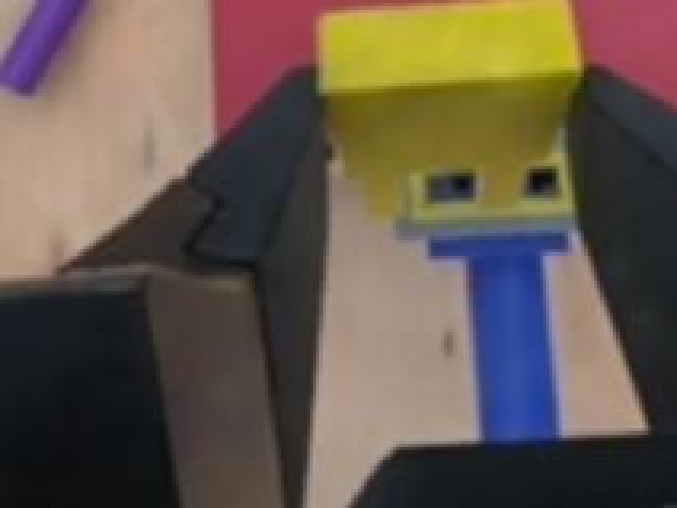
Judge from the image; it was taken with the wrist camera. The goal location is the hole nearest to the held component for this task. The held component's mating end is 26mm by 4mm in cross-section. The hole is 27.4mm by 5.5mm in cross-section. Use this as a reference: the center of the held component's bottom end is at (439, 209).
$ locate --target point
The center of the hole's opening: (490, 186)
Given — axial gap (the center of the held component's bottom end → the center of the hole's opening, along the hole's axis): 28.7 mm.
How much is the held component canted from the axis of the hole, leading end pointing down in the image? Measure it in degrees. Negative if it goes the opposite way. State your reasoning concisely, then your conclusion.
Leading end at (439, 209)
50 mm back along its center line: (445, 82)
If it were straight, that would be at (367, 245)
The difference has a component of 161.9 px up in the image
At about 8.27 px/mm, that's 161.9 / 8.27 = 19.6 mm
Its back end leans asin(19.6 / 50) = 23° that way, so its leading end points down in the image
=> +23
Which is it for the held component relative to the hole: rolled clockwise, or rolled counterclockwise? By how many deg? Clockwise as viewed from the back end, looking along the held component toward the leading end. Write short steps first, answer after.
Across its leading end, its midline runs from (370, 215) to (509, 203)
Matched to the hole, that would run from (370, 211) to (509, 207)
So it's rolled about 3° counterclockwise
=> Counterclockwise, 3°
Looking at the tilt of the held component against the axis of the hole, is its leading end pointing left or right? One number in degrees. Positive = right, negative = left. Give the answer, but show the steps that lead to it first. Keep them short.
Leading end at (439, 209)
50 mm back along its center line: (445, 82)
If it were straight, that would be at (367, 245)
The difference has a component of 69.8 px right
At about 7.95 px/mm, that's 69.8 / 7.95 = 8.8 mm
Its back end leans asin(8.8 / 50) = 10° that way, so its leading end points left
=> -10
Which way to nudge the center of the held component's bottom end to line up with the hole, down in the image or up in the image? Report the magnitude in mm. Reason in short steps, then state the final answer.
Leading end at (439, 209), hole at (490, 186)
Gap along the axis ≈ 28.7 mm
Pushed straight in, it lands at (463, 197)
Its miss has a component of 11.6 px down in the image
Scale that way ≈ 4.93 px/mm
Offset = 11.6 / 4.93 = 2.4 mm
=> Up, 2.4 mm
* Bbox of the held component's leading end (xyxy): [370, 196, 510, 222]
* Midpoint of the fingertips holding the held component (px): (444, 103)
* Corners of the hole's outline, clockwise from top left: (422, 174), (558, 165), (561, 198), (424, 206)
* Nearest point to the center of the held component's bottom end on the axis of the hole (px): (471, 196)
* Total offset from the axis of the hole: 6.0 mm
